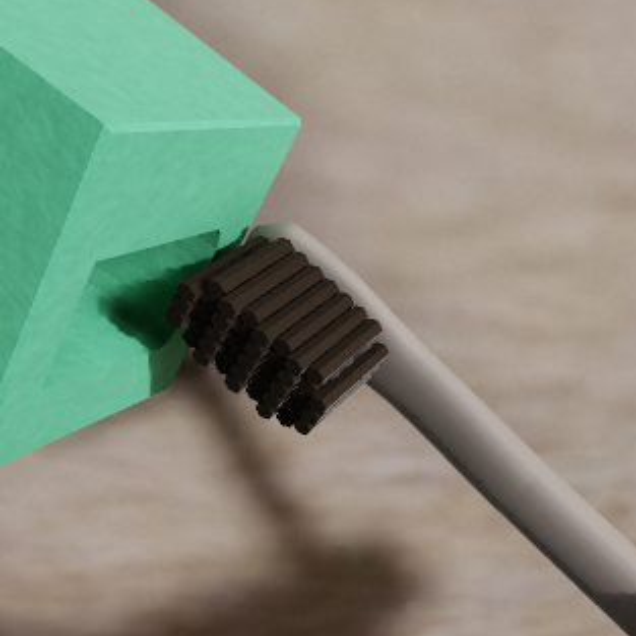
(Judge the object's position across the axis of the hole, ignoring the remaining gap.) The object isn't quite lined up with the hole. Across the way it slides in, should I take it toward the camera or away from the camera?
toward
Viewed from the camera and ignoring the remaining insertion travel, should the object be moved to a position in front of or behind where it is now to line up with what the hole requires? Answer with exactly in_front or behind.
in_front
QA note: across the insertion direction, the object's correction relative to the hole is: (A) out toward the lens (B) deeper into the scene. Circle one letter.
A
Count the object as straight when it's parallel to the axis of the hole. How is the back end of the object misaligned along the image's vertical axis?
Tilted down
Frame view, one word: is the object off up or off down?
up
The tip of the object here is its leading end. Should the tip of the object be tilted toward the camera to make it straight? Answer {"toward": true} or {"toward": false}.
{"toward": false}
